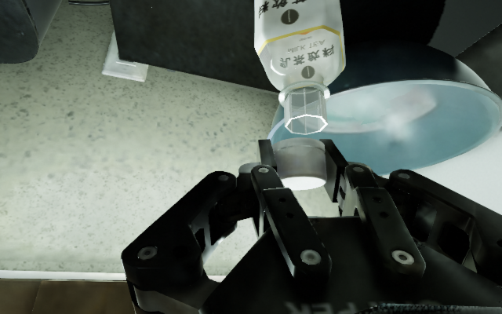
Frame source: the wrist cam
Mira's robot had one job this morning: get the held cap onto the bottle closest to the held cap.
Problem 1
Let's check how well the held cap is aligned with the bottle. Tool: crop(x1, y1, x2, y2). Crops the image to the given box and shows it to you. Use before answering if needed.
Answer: crop(250, 70, 380, 200)
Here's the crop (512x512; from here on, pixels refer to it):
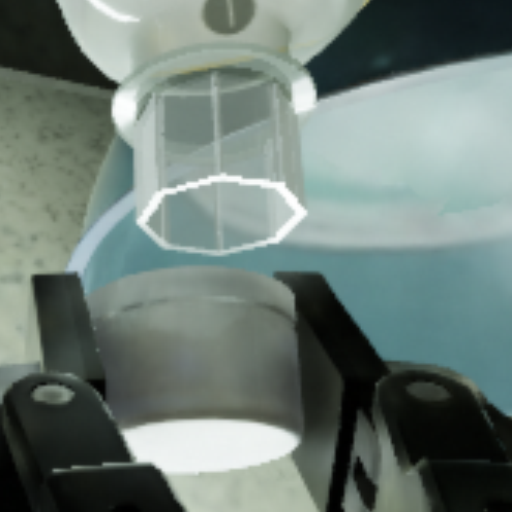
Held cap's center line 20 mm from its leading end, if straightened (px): (189, 434)
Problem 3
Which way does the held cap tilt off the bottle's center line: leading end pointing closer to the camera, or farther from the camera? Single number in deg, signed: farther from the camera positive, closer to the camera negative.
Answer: -4
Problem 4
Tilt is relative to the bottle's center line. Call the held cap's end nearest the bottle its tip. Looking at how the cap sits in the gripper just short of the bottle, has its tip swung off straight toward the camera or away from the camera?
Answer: Its tip has swung 4° toward the camera.
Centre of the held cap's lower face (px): (183, 306)
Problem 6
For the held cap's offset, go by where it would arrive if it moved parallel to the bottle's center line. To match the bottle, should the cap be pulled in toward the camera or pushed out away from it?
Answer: Pushed out
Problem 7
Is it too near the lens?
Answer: Yes
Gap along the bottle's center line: 18.5 mm
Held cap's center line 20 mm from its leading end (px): (192, 436)
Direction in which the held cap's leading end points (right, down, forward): [-0.01, -0.95, 0.32]
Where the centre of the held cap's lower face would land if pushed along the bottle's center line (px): (179, 198)
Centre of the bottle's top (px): (220, 218)
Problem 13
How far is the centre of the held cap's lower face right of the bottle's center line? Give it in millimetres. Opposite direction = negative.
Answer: -6.2
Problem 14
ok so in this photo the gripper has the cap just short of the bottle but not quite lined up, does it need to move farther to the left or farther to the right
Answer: farther to the right
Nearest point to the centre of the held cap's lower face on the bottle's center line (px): (226, 323)
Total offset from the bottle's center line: 9.6 mm
